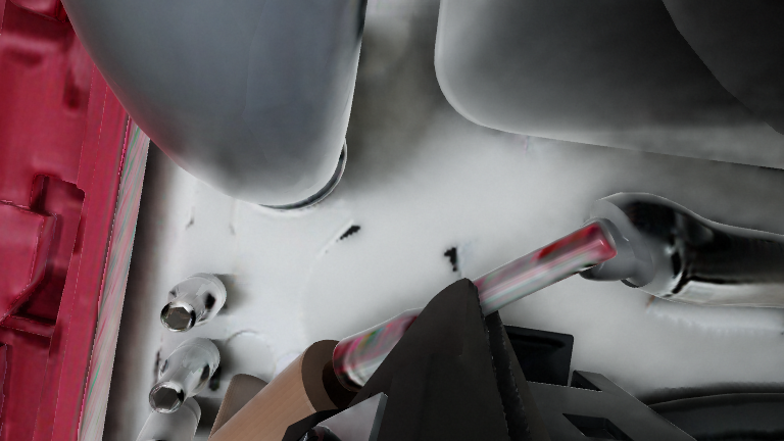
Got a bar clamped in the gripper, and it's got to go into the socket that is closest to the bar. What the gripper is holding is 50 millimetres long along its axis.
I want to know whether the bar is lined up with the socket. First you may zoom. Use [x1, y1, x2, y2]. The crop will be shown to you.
[260, 180, 520, 440]
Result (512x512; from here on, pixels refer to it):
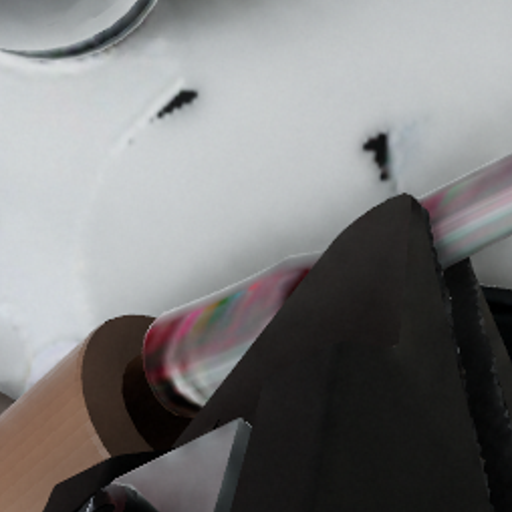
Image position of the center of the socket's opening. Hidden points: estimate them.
(170, 406)
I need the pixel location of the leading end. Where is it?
(172, 369)
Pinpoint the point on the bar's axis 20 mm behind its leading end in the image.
(349, 286)
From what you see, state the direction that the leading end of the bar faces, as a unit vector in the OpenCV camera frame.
[-0.76, 0.46, 0.45]
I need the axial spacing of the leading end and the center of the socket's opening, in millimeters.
2
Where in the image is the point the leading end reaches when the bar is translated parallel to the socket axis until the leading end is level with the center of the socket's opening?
(157, 382)
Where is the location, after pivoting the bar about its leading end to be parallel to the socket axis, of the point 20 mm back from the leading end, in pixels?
(320, 243)
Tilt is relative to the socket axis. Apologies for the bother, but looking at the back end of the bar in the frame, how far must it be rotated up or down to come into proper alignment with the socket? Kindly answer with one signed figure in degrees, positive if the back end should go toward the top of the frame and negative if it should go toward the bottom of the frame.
+12°
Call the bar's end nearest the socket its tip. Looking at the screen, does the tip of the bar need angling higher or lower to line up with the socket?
Lower
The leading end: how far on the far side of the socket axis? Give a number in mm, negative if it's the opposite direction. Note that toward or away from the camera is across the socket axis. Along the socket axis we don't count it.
1
